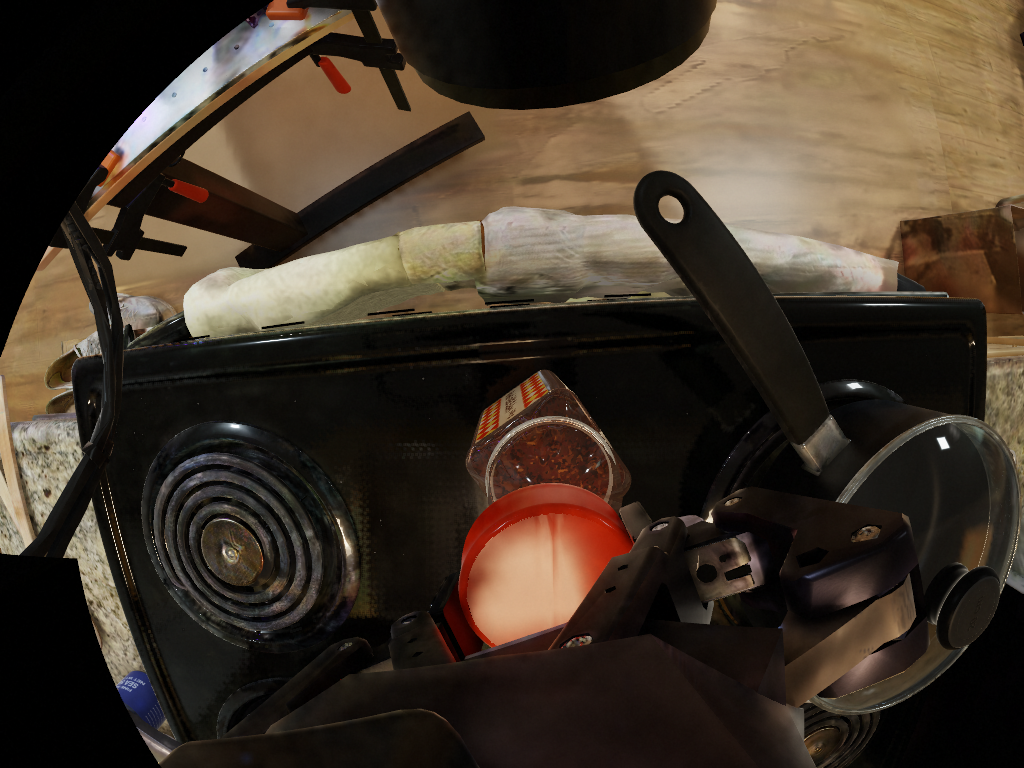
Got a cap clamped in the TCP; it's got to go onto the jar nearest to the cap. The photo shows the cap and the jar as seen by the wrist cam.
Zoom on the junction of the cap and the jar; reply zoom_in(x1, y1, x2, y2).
zoom_in(420, 370, 720, 670)
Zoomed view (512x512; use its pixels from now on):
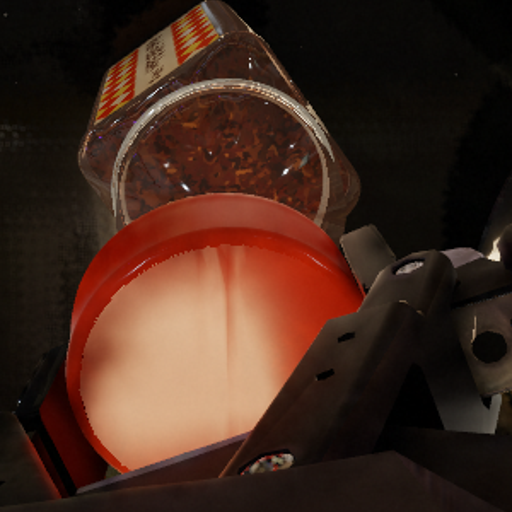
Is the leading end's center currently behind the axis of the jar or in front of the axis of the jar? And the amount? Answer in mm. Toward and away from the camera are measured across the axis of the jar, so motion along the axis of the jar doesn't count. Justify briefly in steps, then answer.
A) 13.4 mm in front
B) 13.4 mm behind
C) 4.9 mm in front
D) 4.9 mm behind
Leading end at (216, 327), jar at (232, 217)
Gap along the axis ≈ 24.7 mm
Pushed straight on, it lands at (209, 280)
Its miss has a component of 56.5 px away from the viewer
Scale that way ≈ 4.23 px/mm
Offset = 56.5 / 4.23 = 13.4 mm
Final answer: B
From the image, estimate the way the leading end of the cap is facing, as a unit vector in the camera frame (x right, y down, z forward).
[-0.01, -0.11, 0.99]
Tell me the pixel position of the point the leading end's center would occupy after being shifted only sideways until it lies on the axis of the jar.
(243, 258)
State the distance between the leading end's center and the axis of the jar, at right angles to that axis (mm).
15.4 mm
